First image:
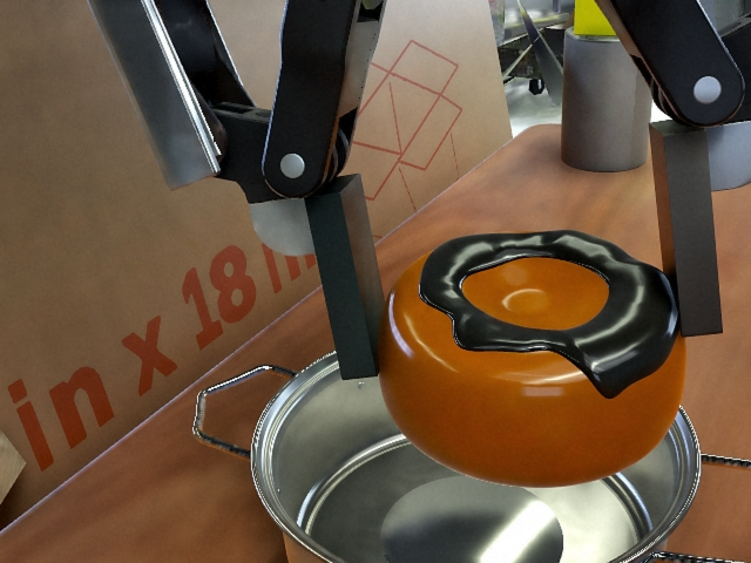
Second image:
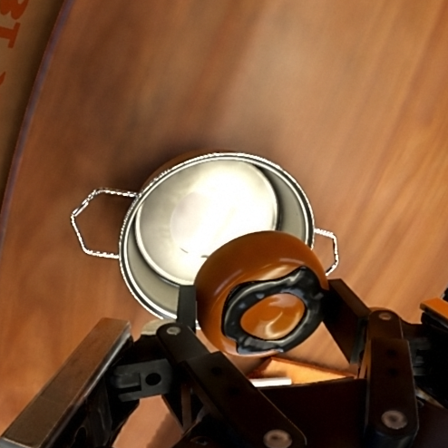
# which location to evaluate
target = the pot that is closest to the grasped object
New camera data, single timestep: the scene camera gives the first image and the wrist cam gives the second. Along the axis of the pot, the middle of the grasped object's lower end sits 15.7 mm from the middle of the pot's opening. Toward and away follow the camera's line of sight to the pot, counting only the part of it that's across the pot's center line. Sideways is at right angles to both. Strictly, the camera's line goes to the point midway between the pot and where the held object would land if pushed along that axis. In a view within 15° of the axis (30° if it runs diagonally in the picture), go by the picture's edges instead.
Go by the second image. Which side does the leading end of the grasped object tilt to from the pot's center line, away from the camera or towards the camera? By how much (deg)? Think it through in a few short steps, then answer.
Leading end at (253, 281)
20 mm back along its center line: (267, 309)
If it were straight, that would be at (266, 307)
The difference has a component of 2.4 px away from the camera
At about 1.69 px/mm, that's 2.4 / 1.69 = 1.4 mm
Its tail end leans asin(1.4 / 20) = 4° that way, so its leading end points towards the camera
Answer: Towards, 4°
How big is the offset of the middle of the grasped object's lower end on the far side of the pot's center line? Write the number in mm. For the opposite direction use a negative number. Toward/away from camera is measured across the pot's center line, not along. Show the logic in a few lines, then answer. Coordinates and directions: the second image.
The second image: leading end at (253, 281), pot at (221, 251)
The first image: leading end at (525, 394), pot at (469, 429)
Let g be the gap along the axis, d the offset away from the second image's camera, and s the offset to the right in the second image
s ≈ 7.7 mm
In the second image it looks 18.9 mm out along the axis: 0.54 g + 0.84 d - 0.03 s = 18.9
In the first image it looks 7.2 mm out along the axis: 0.8 g - 0.56 d + 0.22 s = 7.2
Solving: g = 15.7 mm, d = 12.7 mm
Answer: +12.7
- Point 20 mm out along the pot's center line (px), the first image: (468, 353)
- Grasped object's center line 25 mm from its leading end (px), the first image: (530, 292)
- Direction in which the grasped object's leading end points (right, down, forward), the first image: [0.06, 0.85, 0.52]
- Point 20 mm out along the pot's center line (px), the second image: (231, 274)
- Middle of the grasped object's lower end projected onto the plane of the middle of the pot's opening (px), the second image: (244, 264)
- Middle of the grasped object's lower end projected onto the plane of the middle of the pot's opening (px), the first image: (524, 454)
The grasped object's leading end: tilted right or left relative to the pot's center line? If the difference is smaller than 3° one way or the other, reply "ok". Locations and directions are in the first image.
ok
